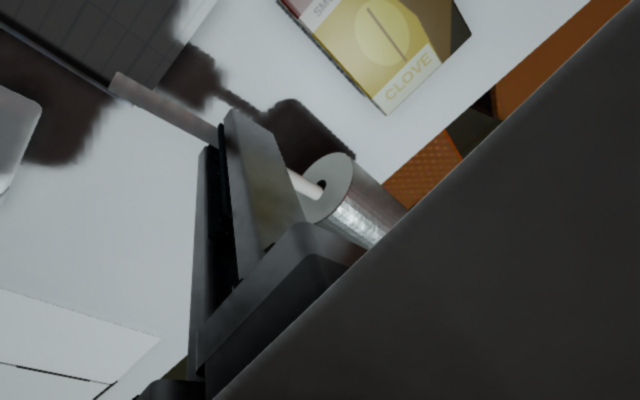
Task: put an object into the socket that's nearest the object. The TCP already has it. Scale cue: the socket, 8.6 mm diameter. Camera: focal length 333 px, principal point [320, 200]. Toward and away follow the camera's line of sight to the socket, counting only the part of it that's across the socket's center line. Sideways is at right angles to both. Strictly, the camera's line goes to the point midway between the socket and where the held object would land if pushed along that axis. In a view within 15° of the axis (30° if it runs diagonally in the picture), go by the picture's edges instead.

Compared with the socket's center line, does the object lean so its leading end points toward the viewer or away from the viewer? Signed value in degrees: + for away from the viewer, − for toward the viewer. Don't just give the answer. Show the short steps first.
If it were straight, the object would be seen about 56° from end-on
It's seen about 57° from end-on
Its tail end leans 57 - 56 = 1° away from the viewer, so its leading end points toward the viewer
=> -1
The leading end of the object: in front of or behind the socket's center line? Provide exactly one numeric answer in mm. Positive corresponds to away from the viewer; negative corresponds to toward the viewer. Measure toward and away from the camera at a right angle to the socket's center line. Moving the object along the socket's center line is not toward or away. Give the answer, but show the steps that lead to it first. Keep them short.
Leading end at [318, 193], socket at [319, 187]
Gap along the axis ≈ 5.0 mm
Pushed straight in, it lands at [325, 199]
Its miss has a component of 11.6 px toward the viewer
Scale that way ≈ 1.17 px/mm
Offset = 11.6 / 1.17 = 9.9 mm
=> -9.9
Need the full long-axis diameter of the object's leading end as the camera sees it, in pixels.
15 px
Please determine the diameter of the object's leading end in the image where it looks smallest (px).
8 px
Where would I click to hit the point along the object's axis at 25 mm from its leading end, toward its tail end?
[274, 169]
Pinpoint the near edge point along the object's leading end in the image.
[321, 196]
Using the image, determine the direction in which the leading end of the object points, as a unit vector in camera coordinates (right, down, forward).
[0.73, 0.39, 0.55]
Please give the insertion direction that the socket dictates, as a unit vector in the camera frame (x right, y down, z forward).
[0.66, 0.48, 0.57]
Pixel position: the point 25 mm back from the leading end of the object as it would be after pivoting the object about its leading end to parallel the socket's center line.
[278, 164]
